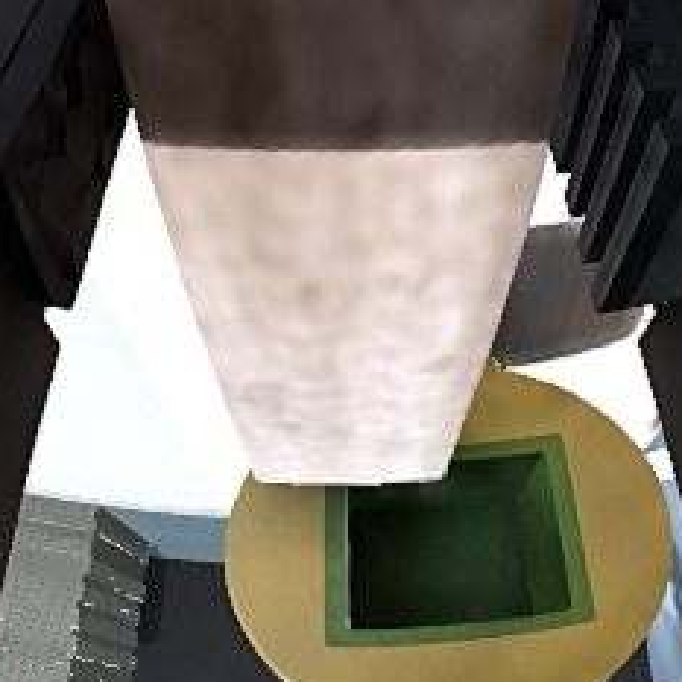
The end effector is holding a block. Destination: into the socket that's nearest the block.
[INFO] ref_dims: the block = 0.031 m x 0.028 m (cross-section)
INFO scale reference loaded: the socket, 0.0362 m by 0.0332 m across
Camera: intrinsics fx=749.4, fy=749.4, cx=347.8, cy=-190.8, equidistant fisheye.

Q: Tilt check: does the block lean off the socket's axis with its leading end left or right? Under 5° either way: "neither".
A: neither
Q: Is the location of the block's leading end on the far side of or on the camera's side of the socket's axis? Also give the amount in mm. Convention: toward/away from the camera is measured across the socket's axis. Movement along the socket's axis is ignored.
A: Far side, 21 mm
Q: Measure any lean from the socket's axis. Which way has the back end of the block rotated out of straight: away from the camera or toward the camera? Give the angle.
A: Toward the camera, 1.7°
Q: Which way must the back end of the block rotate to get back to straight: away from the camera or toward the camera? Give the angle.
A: Away from the camera, 1.7°
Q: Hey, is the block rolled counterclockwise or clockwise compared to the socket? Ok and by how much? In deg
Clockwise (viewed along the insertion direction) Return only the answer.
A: Clockwise, 0.1°
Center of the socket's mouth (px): [454, 541]
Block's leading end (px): [348, 415]
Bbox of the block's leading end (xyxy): [254, 347, 443, 482]
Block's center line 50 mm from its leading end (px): [347, 284]
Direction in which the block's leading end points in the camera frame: [0.00, 0.92, 0.40]
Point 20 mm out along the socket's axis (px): [466, 515]
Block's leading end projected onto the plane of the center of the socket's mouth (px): [349, 432]
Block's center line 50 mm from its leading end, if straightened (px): [341, 274]
